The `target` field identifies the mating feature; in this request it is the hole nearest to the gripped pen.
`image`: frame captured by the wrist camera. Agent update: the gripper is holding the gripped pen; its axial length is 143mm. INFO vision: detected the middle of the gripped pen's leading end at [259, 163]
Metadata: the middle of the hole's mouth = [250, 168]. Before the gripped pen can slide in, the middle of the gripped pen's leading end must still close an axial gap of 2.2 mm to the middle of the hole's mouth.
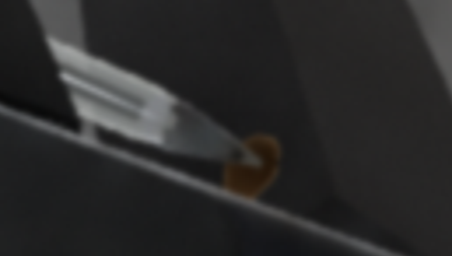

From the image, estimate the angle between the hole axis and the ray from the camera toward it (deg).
55°
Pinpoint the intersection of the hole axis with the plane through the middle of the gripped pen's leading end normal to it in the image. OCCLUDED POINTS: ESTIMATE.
[238, 159]
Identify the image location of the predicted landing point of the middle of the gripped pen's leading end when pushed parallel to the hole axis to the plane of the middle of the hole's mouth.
[272, 171]
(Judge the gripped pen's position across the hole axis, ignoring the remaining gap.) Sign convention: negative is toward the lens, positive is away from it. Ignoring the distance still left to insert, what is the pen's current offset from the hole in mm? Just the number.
-4
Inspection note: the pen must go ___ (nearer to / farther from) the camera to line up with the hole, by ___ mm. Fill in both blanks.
Farther from, 4 mm
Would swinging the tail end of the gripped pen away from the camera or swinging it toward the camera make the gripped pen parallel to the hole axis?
toward
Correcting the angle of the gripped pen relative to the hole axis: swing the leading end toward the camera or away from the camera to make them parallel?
away
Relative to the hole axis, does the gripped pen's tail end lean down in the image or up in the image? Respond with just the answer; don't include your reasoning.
down
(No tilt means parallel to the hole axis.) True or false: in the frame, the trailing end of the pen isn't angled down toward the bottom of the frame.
False
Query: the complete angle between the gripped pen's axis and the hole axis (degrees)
12°
